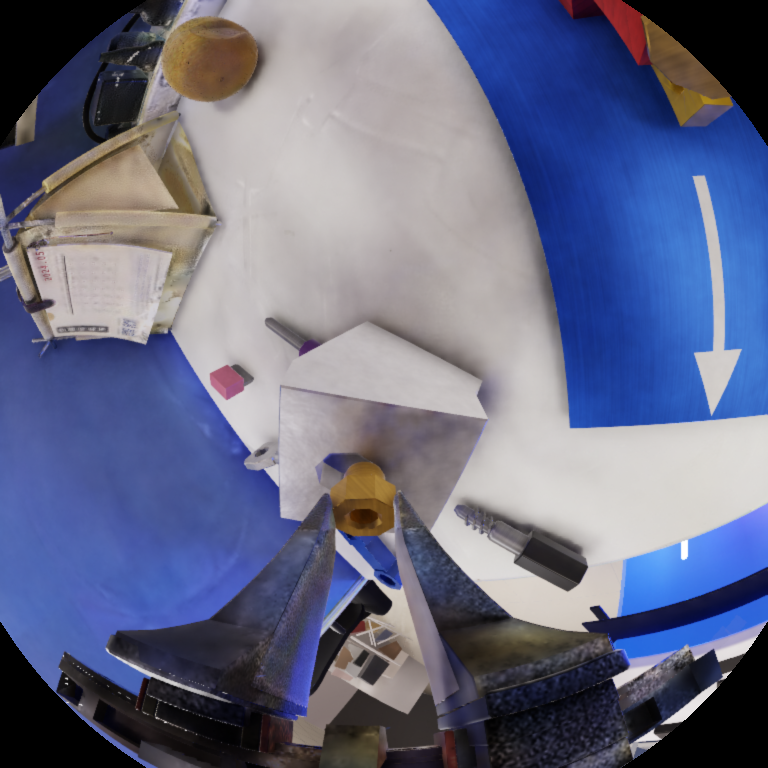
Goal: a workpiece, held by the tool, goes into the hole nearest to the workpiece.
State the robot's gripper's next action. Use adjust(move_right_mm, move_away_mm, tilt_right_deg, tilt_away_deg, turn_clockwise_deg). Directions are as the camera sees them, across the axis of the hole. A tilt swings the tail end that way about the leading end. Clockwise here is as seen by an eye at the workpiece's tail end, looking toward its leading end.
adjust(-6.8, 2.1, 0, -1, 0)
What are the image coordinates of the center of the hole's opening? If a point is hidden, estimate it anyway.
[347, 475]
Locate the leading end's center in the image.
[364, 473]
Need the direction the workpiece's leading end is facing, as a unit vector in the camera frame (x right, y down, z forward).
[-0.03, -0.51, 0.86]
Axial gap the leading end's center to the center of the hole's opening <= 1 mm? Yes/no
yes
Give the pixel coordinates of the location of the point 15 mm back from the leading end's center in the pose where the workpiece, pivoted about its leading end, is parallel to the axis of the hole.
[363, 503]
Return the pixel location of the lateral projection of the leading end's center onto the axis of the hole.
[347, 476]
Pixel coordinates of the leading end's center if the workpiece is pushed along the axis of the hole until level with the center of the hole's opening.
[364, 472]
